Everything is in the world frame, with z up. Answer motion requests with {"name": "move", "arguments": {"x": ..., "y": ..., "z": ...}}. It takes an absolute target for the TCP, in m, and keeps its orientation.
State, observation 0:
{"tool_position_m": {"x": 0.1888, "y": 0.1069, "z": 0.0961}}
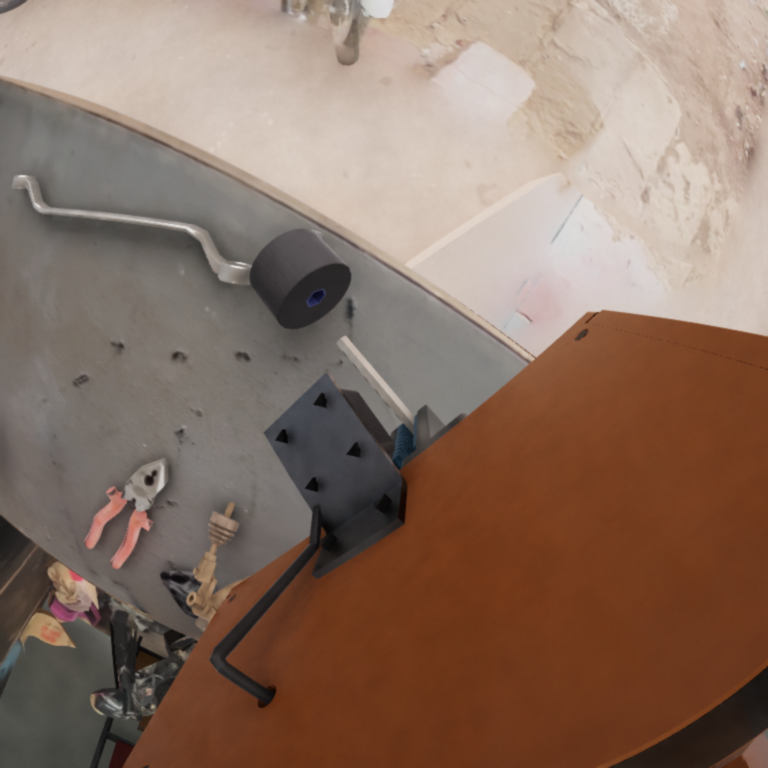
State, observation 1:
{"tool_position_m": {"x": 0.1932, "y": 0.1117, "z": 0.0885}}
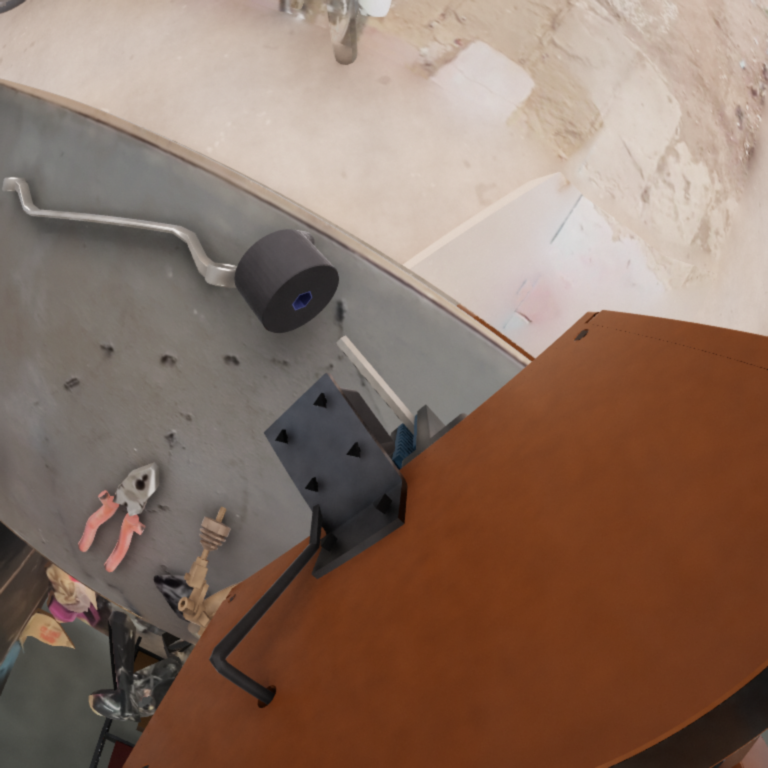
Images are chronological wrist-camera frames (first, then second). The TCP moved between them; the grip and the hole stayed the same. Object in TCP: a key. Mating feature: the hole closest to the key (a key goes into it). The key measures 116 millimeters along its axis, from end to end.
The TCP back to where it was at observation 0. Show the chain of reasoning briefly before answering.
Now at {"x": 0.1932, "y": 0.1117, "z": 0.0885}
Move by {"x": -0.0044, "y": -0.0048, "z": 0.0076}
x: 0.1932 - 0.0044 = 0.1888
y: 0.1117 - 0.0048 = 0.1069
z: 0.0885 + 0.0076 = 0.0961
=> {"name": "move", "arguments": {"x": 0.1888, "y": 0.1069, "z": 0.0961}}
